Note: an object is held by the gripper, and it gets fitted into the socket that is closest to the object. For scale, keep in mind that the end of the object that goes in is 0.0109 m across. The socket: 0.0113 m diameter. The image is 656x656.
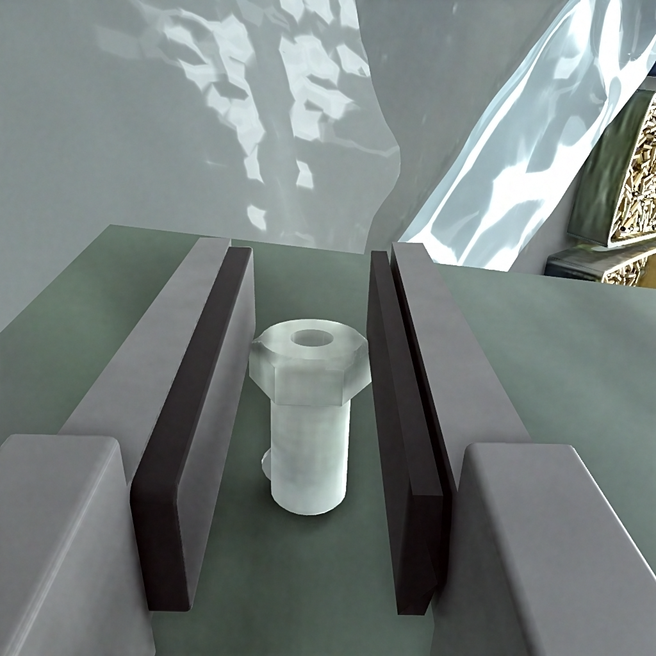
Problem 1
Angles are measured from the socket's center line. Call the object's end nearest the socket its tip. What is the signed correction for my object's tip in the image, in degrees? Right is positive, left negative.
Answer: -5°
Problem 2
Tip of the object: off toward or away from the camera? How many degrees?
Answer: Toward, 7°
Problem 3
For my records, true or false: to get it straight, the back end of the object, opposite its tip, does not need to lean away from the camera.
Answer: True
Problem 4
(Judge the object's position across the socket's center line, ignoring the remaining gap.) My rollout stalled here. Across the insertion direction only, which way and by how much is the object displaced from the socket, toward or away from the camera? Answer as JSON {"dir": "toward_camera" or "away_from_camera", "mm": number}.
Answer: {"dir": "toward_camera", "mm": 8}
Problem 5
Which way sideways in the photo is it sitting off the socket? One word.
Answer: right
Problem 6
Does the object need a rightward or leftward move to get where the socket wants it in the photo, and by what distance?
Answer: Leftward, 2 mm
